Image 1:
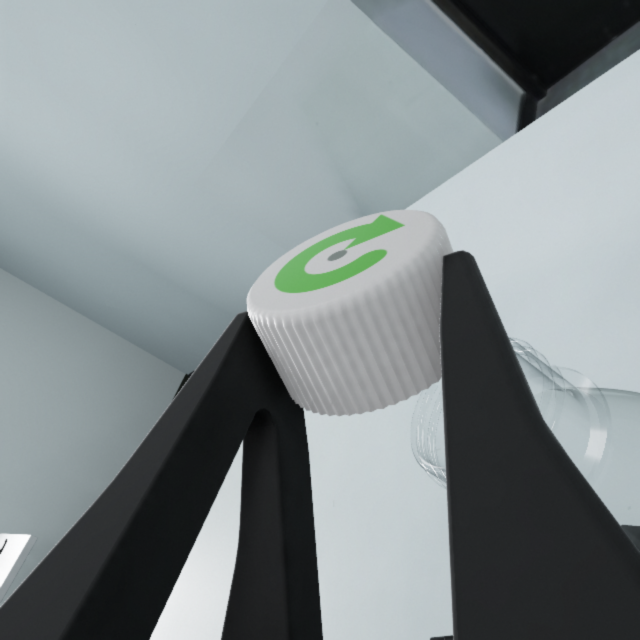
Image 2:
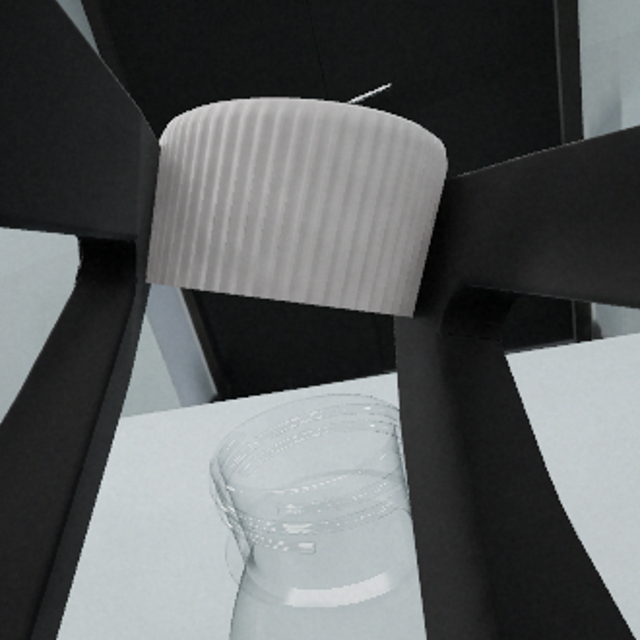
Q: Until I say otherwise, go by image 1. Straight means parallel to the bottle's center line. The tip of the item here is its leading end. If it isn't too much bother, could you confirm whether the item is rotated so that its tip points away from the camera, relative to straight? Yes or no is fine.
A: Yes
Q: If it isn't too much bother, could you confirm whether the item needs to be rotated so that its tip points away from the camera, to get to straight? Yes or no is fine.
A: No
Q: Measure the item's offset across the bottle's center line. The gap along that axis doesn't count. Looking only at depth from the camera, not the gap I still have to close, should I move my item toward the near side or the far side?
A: Toward the far side.
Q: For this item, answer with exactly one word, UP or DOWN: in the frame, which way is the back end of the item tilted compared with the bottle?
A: UP
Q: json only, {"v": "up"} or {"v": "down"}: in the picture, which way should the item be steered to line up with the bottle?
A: {"v": "up"}
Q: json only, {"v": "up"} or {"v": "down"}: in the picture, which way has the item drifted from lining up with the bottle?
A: {"v": "down"}
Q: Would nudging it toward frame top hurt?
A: No
